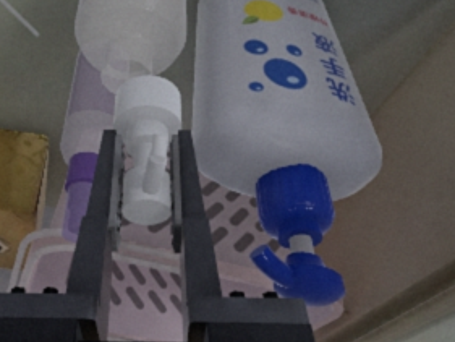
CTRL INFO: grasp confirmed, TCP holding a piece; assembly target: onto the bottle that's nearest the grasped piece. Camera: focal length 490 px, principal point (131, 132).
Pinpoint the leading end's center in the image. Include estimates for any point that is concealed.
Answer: (147, 98)
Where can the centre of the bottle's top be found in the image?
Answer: (128, 54)
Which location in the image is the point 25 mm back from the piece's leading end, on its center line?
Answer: (147, 148)
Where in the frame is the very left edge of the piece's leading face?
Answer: (115, 96)
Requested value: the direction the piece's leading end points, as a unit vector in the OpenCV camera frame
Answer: [0.02, -0.74, 0.67]
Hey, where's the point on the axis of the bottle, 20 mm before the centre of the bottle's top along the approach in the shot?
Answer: (125, 91)
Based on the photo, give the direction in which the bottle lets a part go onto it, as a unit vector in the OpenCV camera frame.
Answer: [0.06, -0.77, 0.64]
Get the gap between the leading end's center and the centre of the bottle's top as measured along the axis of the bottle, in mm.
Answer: 15 mm
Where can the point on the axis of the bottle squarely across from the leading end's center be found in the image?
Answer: (126, 80)
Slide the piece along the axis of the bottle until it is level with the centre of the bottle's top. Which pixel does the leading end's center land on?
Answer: (149, 72)
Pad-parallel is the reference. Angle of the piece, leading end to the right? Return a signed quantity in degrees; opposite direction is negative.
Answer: -1
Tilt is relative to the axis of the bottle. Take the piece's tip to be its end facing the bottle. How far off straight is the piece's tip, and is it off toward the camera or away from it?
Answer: 2°, away from the camera
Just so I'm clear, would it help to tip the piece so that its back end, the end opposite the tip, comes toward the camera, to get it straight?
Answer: No
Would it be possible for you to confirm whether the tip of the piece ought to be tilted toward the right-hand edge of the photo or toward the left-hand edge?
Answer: It ought to be tilted toward the right-hand edge.
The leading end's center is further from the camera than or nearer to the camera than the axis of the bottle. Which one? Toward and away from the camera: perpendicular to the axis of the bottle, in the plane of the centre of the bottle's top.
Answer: Further
